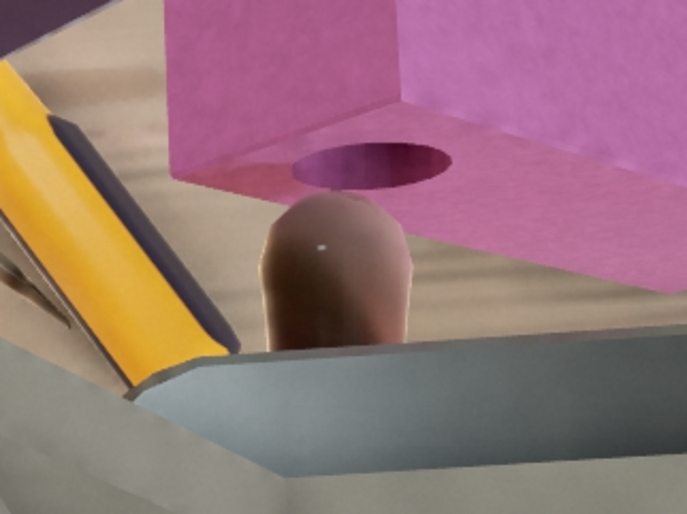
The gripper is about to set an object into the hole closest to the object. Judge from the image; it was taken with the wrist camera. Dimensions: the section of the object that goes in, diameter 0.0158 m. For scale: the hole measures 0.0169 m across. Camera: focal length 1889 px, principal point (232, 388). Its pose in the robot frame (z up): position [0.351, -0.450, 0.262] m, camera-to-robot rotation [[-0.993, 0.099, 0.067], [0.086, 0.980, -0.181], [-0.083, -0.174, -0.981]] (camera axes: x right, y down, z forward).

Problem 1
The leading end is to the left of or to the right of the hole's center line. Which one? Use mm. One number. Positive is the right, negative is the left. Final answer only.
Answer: -4.2
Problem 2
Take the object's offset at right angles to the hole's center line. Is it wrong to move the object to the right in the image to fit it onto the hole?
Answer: No
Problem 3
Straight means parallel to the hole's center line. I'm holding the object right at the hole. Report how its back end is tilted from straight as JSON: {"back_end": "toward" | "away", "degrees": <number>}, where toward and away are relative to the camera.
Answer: {"back_end": "toward", "degrees": 7}
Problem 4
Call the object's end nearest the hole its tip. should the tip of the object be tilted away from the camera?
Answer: no
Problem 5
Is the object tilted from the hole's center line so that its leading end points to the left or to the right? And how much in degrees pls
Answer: Left, 1°
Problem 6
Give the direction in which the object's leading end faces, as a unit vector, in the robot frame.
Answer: [-0.03, -0.99, -0.12]
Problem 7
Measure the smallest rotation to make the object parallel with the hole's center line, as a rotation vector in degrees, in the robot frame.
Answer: [-7, 0, -1]
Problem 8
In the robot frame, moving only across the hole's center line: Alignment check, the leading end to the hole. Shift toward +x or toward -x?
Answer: -x
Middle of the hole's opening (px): (370, 167)
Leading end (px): (332, 195)
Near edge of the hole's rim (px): (370, 142)
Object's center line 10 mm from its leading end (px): (337, 285)
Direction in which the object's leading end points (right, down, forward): [-0.04, -0.95, 0.30]
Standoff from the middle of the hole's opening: 2.8 mm
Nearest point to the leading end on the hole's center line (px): (372, 193)
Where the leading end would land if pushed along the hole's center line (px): (330, 170)
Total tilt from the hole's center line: 7°
